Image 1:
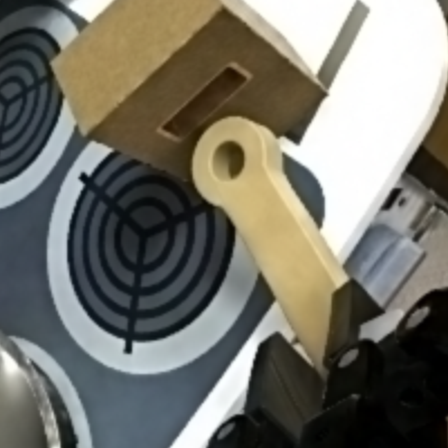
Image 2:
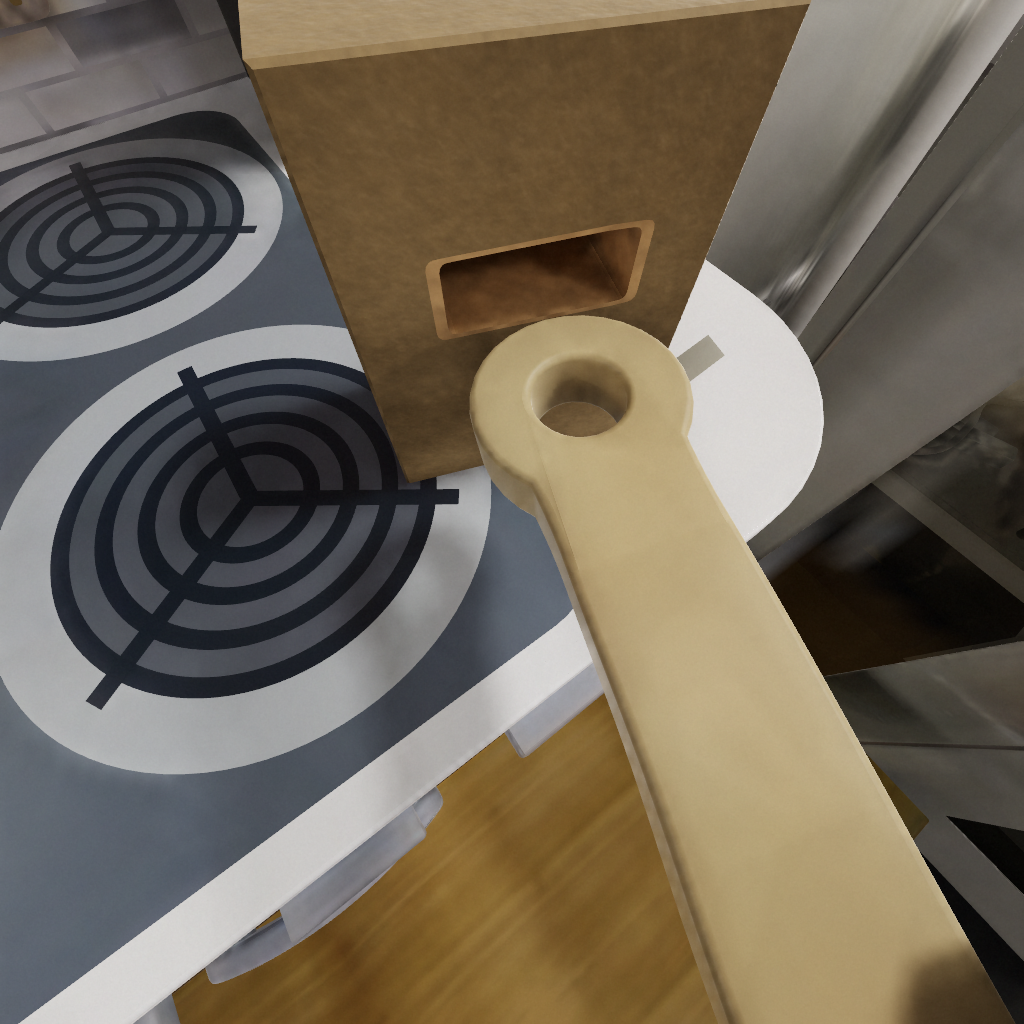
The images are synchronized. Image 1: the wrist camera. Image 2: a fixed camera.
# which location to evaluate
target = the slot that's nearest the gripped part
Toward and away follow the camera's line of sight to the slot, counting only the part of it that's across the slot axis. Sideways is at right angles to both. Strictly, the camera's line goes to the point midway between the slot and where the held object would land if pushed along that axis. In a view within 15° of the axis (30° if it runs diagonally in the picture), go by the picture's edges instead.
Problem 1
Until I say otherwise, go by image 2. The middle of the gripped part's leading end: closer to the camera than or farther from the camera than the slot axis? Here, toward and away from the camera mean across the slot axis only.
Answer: farther
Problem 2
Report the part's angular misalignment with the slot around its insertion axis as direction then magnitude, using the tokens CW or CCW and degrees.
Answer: CCW 6
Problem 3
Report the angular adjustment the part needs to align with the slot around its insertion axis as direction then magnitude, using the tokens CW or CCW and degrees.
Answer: CW 6
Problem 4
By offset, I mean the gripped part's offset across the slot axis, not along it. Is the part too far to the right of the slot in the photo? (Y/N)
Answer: N
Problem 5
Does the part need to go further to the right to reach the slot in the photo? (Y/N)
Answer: Y
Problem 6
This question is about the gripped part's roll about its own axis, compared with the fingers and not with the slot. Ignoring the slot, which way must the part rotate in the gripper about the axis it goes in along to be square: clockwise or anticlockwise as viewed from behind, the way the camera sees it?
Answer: clockwise
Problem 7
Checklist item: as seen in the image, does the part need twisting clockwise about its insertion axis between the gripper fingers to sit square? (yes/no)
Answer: Yes
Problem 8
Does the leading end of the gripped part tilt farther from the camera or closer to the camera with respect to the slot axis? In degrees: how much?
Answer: farther, 1 degree
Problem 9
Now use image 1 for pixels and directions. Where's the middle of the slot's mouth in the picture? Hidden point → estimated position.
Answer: (204, 103)
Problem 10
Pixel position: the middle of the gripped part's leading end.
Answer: (216, 131)
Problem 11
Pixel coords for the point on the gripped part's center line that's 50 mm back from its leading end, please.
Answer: (288, 252)
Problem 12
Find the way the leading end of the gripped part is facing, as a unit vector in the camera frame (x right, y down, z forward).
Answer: [-0.42, -0.67, 0.62]
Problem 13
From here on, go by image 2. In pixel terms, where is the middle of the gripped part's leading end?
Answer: (543, 343)
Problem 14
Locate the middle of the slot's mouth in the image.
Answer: (541, 283)
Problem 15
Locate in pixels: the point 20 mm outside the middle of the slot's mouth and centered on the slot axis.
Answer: (585, 377)
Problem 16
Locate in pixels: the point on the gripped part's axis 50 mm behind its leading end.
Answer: (687, 671)
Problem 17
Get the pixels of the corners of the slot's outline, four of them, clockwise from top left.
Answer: (437, 261), (644, 224), (624, 299), (448, 335)
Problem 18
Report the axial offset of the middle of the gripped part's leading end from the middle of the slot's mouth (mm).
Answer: 9.6 mm
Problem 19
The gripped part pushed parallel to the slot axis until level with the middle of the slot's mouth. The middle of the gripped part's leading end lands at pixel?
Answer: (525, 301)
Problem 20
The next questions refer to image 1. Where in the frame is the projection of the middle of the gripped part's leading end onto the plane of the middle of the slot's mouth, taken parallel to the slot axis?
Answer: (203, 111)
